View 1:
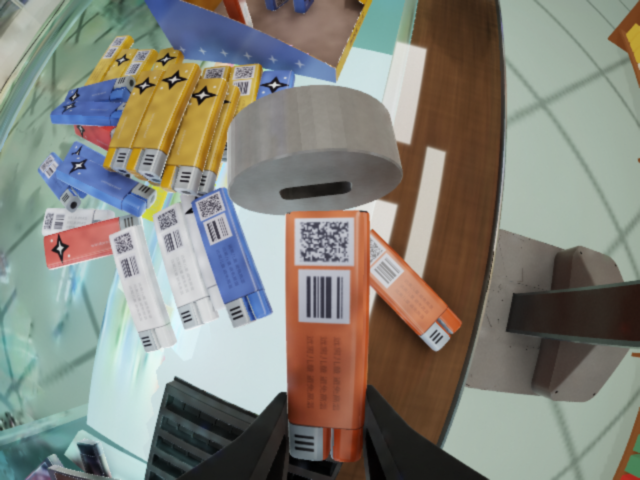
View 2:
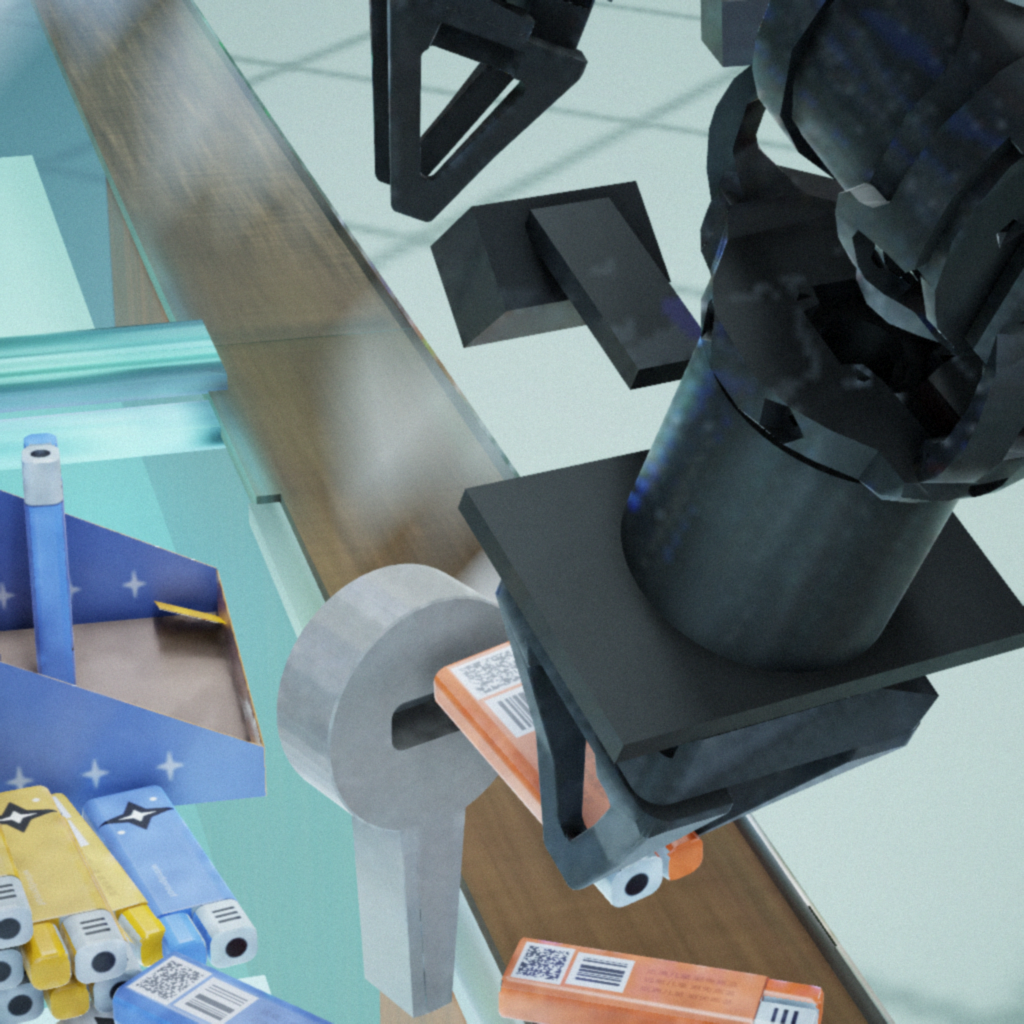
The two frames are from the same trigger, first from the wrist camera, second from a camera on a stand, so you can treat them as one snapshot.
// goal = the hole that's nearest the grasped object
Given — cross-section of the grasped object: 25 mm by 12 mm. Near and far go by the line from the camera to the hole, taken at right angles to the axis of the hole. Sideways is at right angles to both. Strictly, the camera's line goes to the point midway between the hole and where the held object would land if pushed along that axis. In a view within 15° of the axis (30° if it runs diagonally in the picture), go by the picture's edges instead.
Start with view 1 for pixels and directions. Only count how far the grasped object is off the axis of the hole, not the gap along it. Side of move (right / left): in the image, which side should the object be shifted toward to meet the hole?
Left
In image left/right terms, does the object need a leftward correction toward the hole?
Yes
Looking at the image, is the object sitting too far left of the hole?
No
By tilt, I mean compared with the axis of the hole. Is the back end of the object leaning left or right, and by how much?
Left, 7°
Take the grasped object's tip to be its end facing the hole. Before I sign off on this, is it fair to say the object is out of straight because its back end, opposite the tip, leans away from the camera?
Yes
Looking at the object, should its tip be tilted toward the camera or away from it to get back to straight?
away
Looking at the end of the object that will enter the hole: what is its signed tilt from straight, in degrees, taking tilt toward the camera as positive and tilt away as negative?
10°
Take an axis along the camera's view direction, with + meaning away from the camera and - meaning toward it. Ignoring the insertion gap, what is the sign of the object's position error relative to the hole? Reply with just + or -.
-
